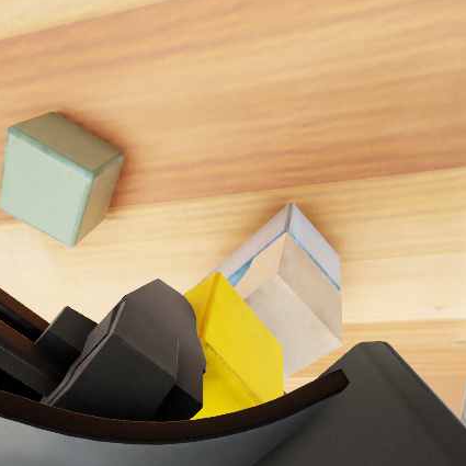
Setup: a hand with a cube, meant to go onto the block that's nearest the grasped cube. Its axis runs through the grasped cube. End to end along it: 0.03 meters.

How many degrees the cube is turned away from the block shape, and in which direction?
7° clockwise

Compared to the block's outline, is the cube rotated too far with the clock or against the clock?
with

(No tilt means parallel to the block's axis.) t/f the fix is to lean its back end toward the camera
false

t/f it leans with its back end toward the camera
true

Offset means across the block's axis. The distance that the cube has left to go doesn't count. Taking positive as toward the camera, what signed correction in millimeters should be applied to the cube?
-16.6 mm

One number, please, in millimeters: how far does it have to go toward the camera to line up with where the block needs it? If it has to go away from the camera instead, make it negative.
-16.6 mm

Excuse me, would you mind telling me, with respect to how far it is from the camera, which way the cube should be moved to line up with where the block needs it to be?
Farther from the camera

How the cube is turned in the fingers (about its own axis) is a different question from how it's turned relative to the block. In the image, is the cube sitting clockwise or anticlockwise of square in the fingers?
clockwise

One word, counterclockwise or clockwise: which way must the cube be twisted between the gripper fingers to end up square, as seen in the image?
counterclockwise

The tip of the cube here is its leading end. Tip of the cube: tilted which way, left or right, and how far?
5° to the left

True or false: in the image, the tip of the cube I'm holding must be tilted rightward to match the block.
True

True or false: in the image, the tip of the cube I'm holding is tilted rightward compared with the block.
False

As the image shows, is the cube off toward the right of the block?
No

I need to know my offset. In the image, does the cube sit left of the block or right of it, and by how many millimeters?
Left of it, 8.9 mm

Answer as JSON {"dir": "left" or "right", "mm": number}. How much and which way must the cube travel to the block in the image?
{"dir": "right", "mm": 8.9}
